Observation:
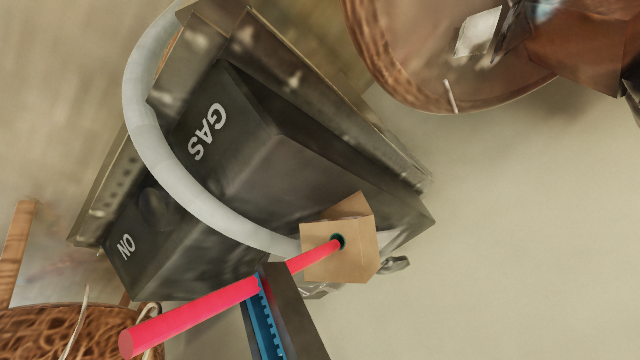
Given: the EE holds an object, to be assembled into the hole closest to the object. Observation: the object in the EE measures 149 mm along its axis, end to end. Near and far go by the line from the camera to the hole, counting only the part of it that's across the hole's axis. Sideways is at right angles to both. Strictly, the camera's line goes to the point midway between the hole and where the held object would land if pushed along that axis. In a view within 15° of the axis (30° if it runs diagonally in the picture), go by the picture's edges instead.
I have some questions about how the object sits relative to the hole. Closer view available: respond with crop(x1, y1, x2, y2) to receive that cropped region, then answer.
crop(280, 200, 380, 300)
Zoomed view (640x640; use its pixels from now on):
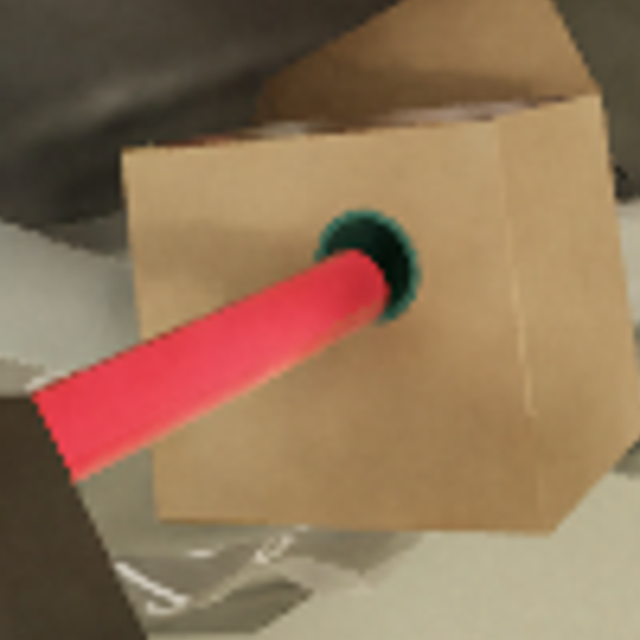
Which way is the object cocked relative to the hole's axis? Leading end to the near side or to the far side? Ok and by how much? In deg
0°
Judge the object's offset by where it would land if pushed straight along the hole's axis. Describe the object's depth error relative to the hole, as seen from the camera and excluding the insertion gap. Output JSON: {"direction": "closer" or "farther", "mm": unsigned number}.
{"direction": "farther", "mm": 2.1}
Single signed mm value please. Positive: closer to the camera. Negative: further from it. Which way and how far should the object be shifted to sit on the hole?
2.1
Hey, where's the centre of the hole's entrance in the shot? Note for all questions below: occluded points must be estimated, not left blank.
[367, 266]
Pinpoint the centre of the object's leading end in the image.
[351, 289]
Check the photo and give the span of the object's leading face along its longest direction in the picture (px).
78
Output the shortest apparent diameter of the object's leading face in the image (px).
67
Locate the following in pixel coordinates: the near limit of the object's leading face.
[383, 276]
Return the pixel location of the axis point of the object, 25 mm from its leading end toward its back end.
[267, 329]
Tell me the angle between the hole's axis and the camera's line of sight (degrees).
25
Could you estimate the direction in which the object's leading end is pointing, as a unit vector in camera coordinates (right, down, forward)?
[0.45, 0.06, 0.89]
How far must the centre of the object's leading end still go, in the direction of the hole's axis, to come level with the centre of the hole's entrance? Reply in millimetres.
2.8 mm
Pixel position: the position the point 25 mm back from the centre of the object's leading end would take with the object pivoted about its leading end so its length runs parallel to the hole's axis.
[264, 327]
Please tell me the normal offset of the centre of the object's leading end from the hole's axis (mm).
2.8
